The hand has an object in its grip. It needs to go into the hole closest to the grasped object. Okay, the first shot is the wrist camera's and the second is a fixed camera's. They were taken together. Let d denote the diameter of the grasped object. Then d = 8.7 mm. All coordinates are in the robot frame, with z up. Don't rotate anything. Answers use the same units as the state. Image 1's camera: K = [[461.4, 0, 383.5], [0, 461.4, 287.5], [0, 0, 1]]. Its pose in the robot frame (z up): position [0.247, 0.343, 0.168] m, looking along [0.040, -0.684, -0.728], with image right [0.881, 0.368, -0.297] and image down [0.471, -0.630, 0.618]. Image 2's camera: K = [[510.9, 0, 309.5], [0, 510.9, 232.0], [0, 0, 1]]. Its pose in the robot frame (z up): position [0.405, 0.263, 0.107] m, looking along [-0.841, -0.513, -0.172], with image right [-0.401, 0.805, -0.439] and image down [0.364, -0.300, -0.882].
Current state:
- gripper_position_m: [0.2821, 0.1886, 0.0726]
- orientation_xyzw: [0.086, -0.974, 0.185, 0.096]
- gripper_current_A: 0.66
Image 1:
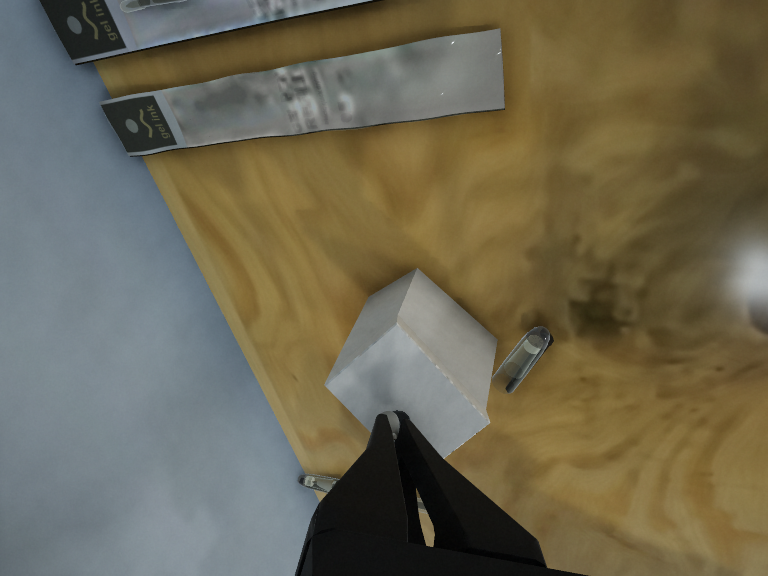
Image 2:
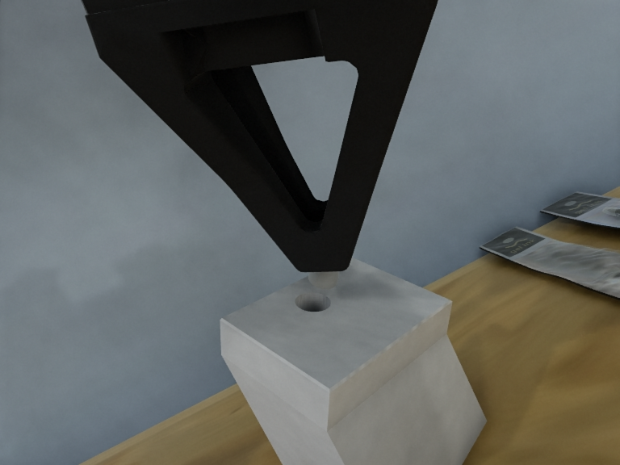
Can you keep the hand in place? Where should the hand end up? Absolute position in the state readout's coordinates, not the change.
[0.2821, 0.1886, 0.0726]
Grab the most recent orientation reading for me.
[0.086, -0.974, 0.185, 0.096]
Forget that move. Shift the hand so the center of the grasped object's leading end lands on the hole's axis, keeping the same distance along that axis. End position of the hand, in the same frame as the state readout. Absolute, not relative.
[0.2869, 0.1879, 0.0730]
